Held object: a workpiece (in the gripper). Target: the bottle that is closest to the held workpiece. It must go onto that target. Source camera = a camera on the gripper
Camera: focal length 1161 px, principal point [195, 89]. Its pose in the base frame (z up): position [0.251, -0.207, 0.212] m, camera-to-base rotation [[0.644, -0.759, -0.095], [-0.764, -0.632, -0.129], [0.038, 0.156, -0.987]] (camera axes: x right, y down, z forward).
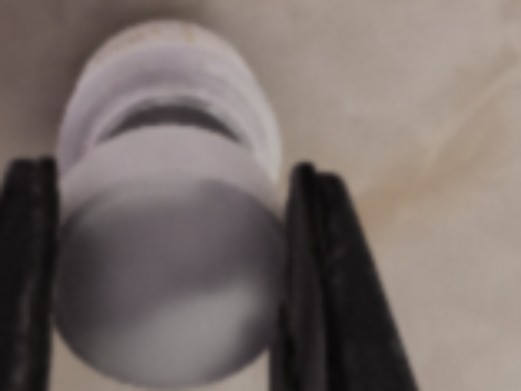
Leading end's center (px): [167, 232]
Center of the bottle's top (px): [171, 183]
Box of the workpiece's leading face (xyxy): [49, 124, 284, 332]
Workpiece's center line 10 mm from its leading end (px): [170, 275]
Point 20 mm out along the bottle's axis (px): [174, 222]
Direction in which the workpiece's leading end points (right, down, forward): [-0.05, -0.37, 0.93]
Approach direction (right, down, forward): [-0.04, -0.16, 0.99]
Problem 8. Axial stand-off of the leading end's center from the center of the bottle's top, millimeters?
Can't tell exactly from nearly end-on: about 12 to 29 mm. A look from the side would settle it.
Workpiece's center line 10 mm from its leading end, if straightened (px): [169, 256]
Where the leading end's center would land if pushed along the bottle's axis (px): [166, 195]
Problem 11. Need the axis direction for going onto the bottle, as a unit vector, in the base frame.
[0.00, 0.00, -1.00]
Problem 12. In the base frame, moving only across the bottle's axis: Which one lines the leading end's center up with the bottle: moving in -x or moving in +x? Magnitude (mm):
2 mm +x
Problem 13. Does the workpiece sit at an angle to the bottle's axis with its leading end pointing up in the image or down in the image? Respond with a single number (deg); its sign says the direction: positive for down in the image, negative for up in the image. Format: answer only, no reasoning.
-13
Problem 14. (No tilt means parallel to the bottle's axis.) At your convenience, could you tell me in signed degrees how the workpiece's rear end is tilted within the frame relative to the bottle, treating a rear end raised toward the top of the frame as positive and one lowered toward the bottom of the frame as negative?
-13°
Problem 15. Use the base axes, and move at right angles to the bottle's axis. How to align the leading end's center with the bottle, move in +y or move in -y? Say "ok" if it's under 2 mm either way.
ok
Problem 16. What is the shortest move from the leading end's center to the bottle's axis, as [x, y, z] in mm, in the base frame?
[1.8, 0.5, 0.0]
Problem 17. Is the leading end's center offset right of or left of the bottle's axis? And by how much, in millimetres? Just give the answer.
1 mm left
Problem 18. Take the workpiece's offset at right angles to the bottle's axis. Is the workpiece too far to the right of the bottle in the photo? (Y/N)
N
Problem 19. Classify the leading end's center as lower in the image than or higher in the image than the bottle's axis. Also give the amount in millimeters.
2 mm lower
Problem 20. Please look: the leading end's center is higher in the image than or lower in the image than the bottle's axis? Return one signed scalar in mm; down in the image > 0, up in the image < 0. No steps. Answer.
2
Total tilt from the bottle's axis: 13 degrees
